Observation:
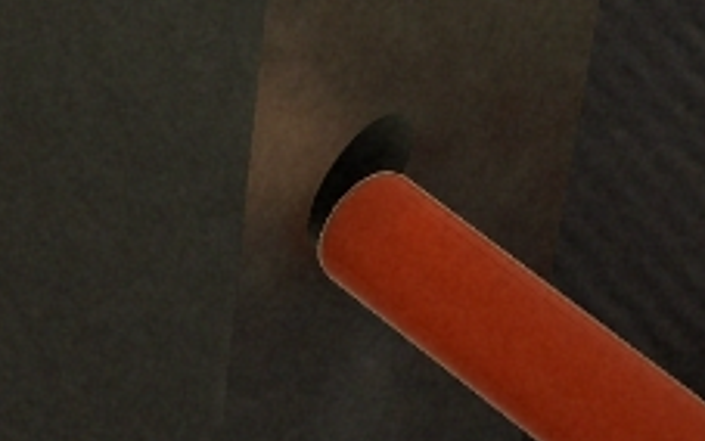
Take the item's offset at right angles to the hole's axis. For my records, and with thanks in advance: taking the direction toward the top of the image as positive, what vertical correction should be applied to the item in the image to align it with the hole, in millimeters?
+2.2 mm
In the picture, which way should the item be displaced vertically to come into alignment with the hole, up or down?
Up
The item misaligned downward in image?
Yes
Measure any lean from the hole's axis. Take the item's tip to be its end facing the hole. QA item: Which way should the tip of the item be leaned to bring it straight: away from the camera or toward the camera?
The tip should be leaned 10° toward the camera.
